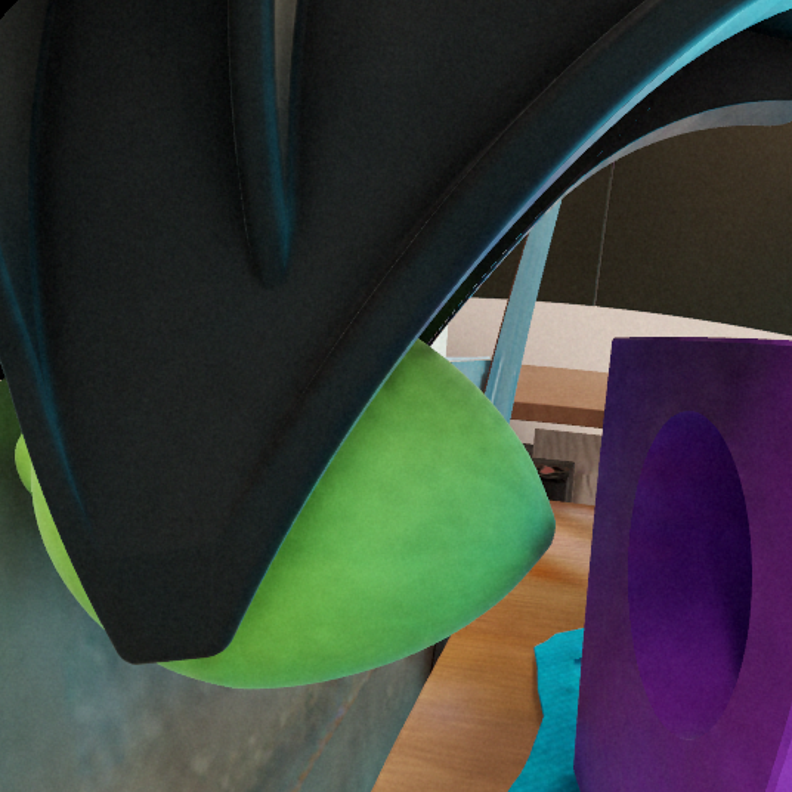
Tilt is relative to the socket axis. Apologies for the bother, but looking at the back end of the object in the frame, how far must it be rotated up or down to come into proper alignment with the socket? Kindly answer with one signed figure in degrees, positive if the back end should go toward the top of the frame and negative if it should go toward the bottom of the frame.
-9°

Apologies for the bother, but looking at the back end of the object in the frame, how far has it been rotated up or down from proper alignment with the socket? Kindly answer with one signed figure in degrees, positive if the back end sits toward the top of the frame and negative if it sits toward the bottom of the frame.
+9°

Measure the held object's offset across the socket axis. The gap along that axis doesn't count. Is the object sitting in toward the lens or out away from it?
out

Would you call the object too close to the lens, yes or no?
No

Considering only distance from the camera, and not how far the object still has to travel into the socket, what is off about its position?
It is too far from the camera

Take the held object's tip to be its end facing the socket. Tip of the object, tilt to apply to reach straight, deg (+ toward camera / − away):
4°

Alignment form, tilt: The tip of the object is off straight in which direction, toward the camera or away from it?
The tip is off straight by 4° away from the camera.

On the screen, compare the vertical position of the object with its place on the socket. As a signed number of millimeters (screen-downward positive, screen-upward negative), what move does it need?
+5.2 mm
